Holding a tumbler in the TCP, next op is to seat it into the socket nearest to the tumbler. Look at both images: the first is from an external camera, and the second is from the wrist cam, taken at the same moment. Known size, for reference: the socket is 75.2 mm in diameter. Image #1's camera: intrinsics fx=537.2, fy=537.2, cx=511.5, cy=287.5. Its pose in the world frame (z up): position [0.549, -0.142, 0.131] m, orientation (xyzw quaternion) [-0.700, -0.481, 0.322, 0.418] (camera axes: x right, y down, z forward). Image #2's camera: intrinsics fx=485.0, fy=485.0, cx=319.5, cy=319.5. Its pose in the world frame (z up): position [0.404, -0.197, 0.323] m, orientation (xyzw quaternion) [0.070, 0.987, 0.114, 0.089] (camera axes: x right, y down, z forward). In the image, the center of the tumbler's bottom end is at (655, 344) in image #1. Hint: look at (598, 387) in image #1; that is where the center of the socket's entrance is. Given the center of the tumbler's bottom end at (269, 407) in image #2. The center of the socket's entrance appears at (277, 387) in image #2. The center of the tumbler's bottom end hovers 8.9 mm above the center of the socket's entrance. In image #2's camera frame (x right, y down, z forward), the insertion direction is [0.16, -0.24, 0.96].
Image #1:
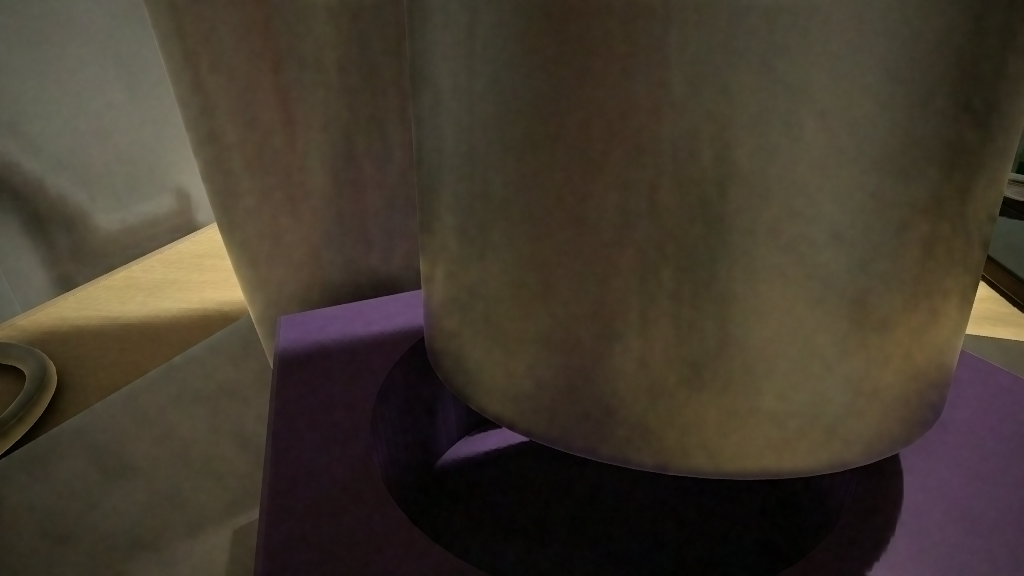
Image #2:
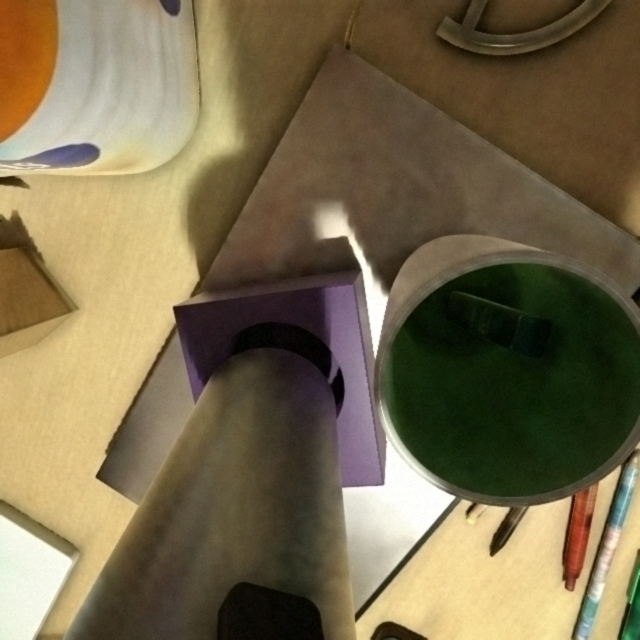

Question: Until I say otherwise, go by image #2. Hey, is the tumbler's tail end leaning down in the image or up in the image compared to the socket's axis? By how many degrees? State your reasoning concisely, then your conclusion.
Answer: Leading end at (269, 407)
50 mm back along its center line: (258, 461)
If it were straight, that would be at (240, 452)
The difference has a component of 7.9 px down in the image
At about 2.01 px/mm, that's 7.9 / 2.01 = 3.9 mm
Its tail end leans asin(3.9 / 50) = 4° that way, so its leading end points up in the image
Answer: down, 4°
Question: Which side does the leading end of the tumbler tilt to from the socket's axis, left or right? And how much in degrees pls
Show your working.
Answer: Leading end at (269, 407)
50 mm back along its center line: (258, 461)
If it were straight, that would be at (240, 452)
The difference has a component of 16.5 px right
At about 2.15 px/mm, that's 16.5 / 2.15 = 7.7 mm
Its tail end leans asin(7.7 / 50) = 9° that way, so its leading end points left
Answer: left, 9°
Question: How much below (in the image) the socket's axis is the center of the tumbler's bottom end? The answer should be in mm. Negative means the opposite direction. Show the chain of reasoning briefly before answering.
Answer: Leading end at (269, 407), socket at (277, 387)
Gap along the axis ≈ 8.9 mm
Pushed straight in, it lands at (273, 400)
Its miss has a component of 14.0 px down in the image
Scale that way ≈ 1.66 px/mm
Offset = 14.0 / 1.66 = 8.4 mm
Answer: 8.4
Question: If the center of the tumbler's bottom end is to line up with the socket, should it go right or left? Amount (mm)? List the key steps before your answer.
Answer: Leading end at (269, 407), socket at (277, 387)
Gap along the axis ≈ 8.9 mm
Pushed straight in, it lands at (273, 400)
Its miss has a component of 4.5 px left
Scale that way ≈ 1.73 px/mm
Offset = 4.5 / 1.73 = 2.6 mm
Answer: right, 2.6 mm
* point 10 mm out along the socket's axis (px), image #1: (599, 336)
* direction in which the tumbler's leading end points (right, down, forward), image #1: [0.00, 0.96, 0.29]
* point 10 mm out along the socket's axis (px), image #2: (273, 393)
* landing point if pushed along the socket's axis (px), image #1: (651, 389)
